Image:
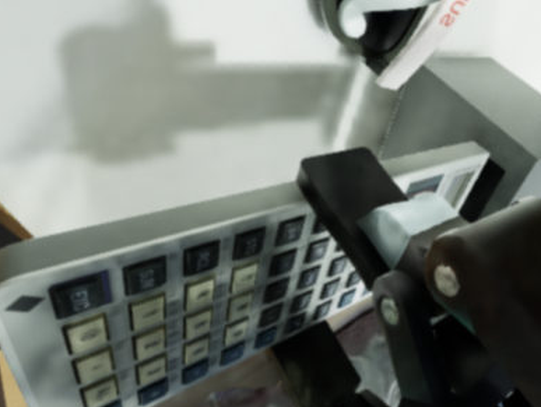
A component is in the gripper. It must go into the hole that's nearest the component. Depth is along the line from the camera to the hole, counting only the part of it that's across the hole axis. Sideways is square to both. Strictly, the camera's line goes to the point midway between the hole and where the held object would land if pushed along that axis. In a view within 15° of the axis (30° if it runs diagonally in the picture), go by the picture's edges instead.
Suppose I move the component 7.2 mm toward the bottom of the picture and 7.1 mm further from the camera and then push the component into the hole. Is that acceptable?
Yes. It's already straight, so go ahead.
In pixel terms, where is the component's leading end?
[448, 209]
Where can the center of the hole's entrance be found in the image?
[461, 221]
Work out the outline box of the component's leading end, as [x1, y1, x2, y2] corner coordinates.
[418, 140, 486, 267]
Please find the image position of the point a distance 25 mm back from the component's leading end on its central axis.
[406, 225]
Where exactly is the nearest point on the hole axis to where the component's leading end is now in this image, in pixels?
[444, 228]
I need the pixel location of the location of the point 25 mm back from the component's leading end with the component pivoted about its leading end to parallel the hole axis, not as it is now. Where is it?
[406, 225]
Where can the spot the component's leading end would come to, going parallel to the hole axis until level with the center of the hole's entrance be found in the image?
[465, 202]
